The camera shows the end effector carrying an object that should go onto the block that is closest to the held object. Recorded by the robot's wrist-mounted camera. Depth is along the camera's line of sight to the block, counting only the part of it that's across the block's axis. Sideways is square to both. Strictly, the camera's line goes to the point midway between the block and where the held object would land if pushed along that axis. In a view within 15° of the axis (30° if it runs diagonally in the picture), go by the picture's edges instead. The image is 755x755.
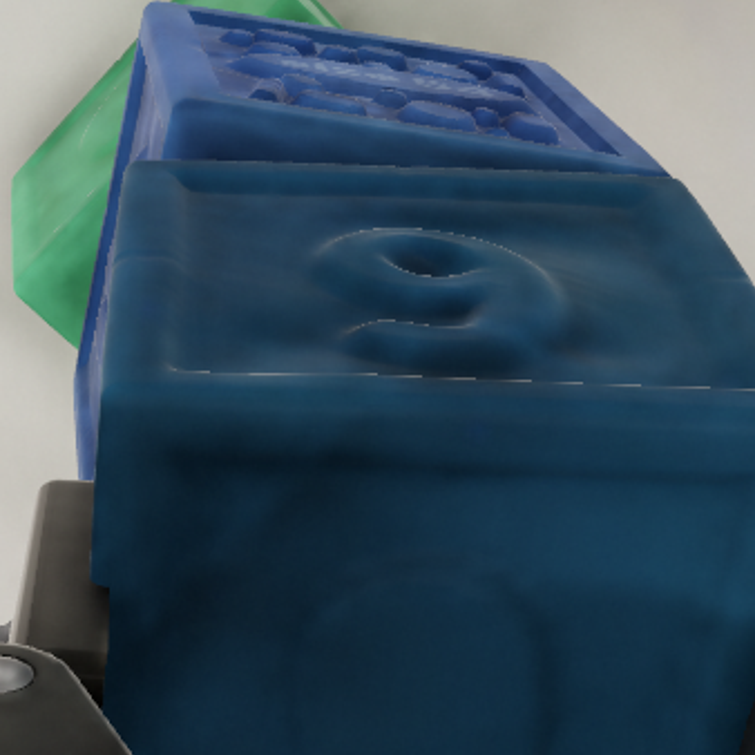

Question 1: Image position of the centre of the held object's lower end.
(367, 411)
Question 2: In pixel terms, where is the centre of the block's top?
(364, 383)
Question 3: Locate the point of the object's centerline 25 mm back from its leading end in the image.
(389, 527)
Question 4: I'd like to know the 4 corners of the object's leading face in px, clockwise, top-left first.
(122, 150), (687, 171), (579, 637), (100, 610)
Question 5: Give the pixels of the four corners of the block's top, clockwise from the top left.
(173, 96), (686, 179), (527, 626), (80, 562)
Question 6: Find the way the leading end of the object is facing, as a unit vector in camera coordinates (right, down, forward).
[0.09, -0.56, 0.82]
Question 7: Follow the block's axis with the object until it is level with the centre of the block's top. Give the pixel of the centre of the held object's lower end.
(357, 387)
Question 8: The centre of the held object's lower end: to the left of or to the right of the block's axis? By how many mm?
0.9 mm left
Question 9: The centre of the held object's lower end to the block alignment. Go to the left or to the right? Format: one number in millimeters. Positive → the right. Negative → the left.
0.9
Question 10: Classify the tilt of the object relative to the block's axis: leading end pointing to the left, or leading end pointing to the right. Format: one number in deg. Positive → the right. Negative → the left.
5.1
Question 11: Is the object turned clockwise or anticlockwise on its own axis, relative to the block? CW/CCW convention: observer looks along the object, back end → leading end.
anticlockwise
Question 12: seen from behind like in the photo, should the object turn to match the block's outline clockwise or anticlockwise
clockwise
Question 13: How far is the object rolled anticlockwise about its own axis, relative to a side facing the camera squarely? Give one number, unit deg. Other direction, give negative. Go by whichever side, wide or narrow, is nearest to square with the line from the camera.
-16.4
